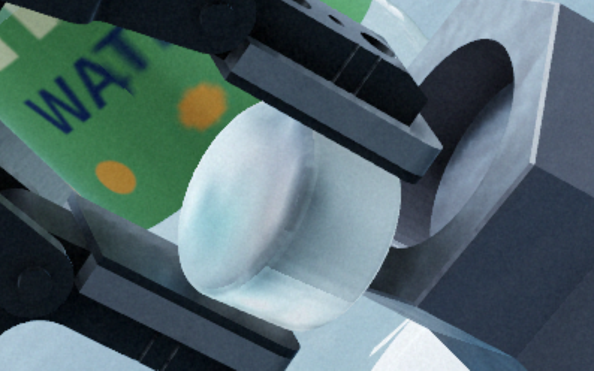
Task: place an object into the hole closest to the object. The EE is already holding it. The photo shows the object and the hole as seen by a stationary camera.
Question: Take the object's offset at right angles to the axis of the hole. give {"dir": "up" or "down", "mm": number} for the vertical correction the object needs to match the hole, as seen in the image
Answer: {"dir": "up", "mm": 20.3}

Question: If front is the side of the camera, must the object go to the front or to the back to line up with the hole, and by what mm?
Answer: To the back, 7.4 mm.

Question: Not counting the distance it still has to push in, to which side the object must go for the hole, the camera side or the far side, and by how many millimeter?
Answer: To the far side, 7.4 mm.

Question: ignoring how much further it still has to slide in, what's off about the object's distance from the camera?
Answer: it's too close

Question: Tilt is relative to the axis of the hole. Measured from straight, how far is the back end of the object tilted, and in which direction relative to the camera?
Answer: 8°, toward the camera

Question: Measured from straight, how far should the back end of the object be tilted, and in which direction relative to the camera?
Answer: 8°, away from the camera

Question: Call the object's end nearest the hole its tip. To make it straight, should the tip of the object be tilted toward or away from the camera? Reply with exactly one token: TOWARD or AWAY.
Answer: TOWARD
